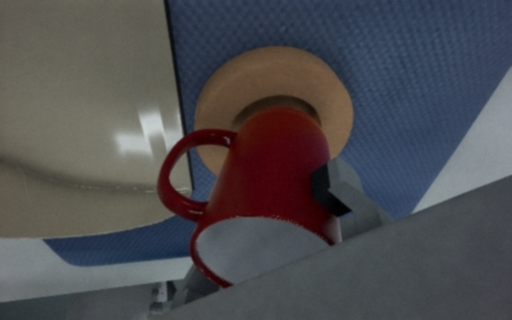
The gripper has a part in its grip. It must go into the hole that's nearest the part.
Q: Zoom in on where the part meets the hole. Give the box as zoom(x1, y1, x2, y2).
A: zoom(170, 40, 450, 320)
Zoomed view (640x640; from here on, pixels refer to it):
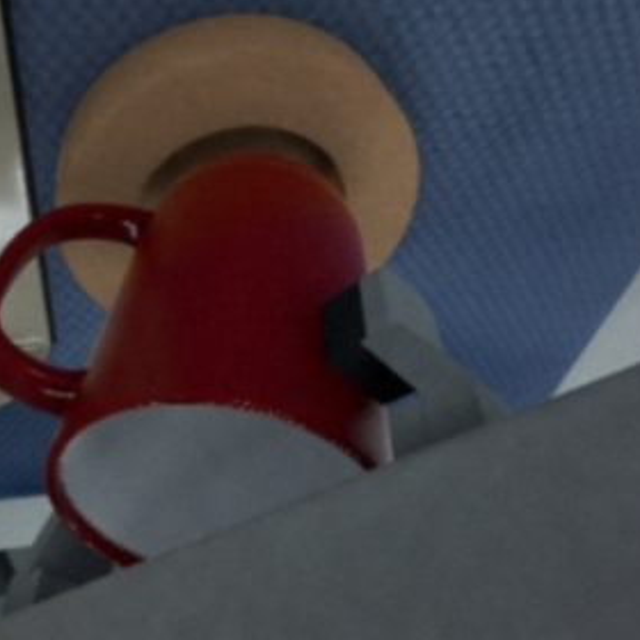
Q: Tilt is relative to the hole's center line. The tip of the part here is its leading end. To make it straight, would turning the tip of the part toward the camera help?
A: Yes
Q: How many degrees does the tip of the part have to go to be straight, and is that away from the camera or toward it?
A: 9°, toward the camera
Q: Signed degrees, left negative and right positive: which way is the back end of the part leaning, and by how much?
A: -14°
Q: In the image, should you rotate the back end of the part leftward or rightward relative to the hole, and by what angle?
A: Rightward, 14°
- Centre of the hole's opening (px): (240, 222)
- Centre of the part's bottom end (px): (254, 237)
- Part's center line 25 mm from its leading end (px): (247, 288)
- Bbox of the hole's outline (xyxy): [132, 126, 345, 298]
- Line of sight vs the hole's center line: 40°
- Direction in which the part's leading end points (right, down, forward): [0.15, -0.62, 0.77]
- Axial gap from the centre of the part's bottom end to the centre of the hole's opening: 9 mm
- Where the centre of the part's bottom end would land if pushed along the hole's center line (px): (249, 220)
